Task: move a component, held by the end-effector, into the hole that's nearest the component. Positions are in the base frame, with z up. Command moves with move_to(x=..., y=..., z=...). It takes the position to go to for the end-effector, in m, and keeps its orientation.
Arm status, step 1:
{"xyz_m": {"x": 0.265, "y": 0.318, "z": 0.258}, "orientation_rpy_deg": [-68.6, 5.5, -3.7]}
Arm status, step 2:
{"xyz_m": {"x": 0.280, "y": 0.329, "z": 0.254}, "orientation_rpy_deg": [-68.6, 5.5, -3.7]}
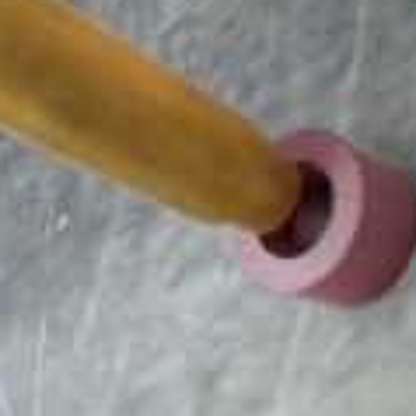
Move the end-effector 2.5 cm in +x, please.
move_to(x=0.305, y=0.329, z=0.254)

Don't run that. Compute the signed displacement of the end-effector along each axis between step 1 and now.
{"x": 0.015, "y": 0.011, "z": -0.004}
